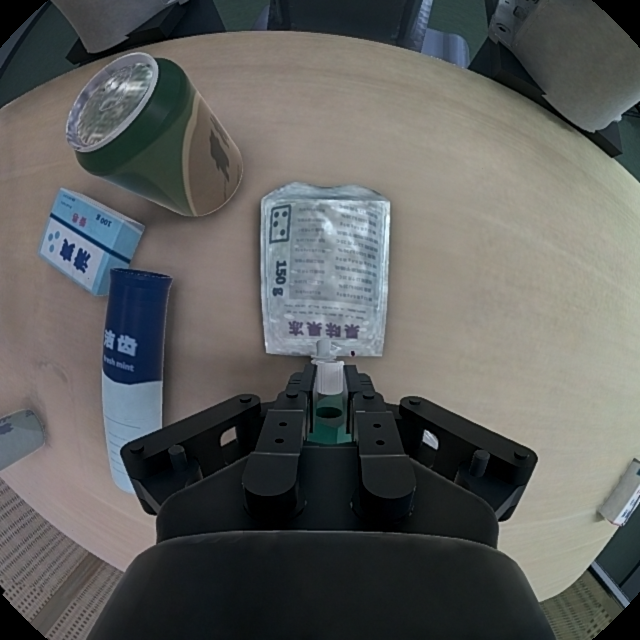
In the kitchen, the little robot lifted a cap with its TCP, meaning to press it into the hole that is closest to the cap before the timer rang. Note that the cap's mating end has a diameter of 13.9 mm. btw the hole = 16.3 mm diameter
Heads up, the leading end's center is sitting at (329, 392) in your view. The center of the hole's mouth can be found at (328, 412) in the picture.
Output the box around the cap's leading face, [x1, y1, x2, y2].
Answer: [316, 390, 342, 395]

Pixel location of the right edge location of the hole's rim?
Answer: (342, 412)

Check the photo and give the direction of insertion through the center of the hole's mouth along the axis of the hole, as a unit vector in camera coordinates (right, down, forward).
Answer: [-0.03, 0.99, 0.11]

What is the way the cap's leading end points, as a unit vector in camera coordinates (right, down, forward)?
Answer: [-0.01, 1.00, -0.06]

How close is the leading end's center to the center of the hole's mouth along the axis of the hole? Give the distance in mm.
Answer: 13.5 mm

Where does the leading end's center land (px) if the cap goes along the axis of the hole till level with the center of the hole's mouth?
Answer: (328, 414)

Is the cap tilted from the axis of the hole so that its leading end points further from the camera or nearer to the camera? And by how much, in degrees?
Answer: 9.6° nearer

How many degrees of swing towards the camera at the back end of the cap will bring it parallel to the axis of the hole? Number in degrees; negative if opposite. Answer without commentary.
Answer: 9.6

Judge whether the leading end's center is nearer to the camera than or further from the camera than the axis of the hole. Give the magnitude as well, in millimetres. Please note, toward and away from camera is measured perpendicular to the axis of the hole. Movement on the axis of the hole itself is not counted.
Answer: 3.5 mm nearer
